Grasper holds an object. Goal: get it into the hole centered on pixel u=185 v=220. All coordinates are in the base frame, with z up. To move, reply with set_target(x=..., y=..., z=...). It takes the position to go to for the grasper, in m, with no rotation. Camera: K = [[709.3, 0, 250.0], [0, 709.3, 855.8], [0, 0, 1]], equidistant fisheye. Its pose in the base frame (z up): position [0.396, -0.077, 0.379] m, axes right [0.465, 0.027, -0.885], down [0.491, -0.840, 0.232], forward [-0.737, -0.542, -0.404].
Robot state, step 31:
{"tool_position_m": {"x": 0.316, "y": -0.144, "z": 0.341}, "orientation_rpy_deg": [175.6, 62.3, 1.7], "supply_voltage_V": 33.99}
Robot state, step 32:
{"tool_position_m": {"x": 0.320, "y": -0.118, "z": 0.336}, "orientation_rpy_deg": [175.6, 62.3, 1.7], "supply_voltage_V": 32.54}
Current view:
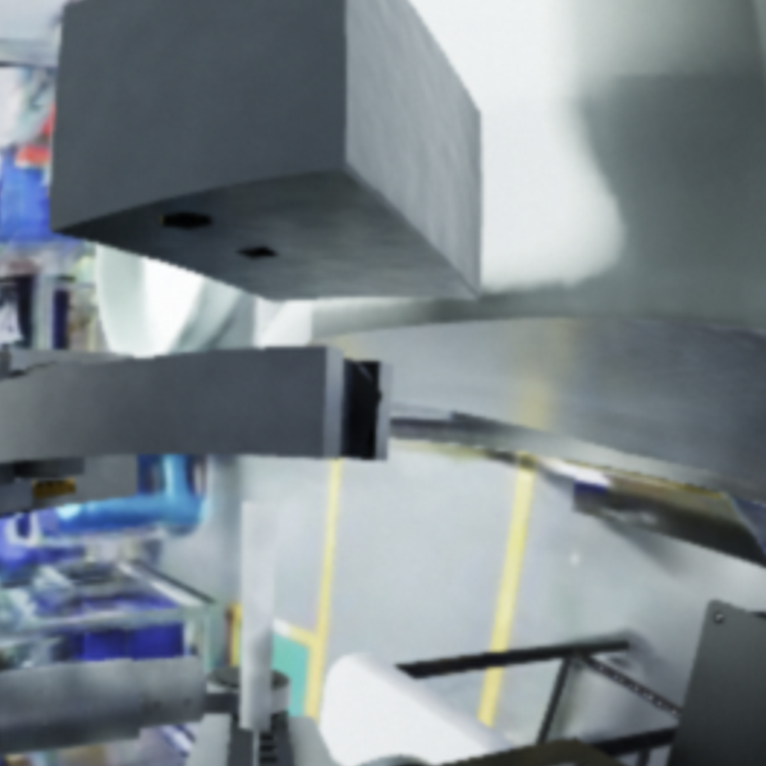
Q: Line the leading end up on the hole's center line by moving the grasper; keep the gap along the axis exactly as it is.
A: set_target(x=0.315, y=-0.118, z=0.344)
